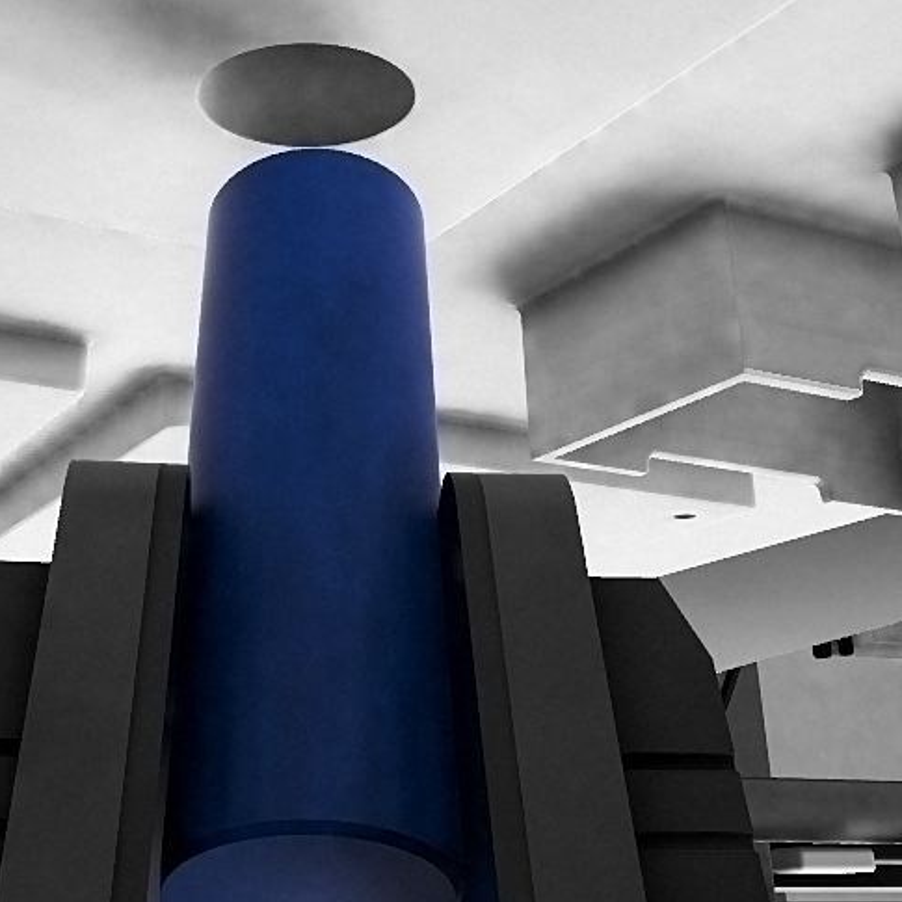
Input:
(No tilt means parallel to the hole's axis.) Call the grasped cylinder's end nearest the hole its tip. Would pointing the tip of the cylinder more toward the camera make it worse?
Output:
No

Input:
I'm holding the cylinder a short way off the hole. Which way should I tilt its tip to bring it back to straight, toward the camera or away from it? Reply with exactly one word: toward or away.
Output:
toward

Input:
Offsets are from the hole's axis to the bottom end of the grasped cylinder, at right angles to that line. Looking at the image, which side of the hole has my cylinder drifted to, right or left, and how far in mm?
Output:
Right, 1 mm

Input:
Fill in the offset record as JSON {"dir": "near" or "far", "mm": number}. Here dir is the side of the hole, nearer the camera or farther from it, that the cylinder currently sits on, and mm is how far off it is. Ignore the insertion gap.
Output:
{"dir": "near", "mm": 1}
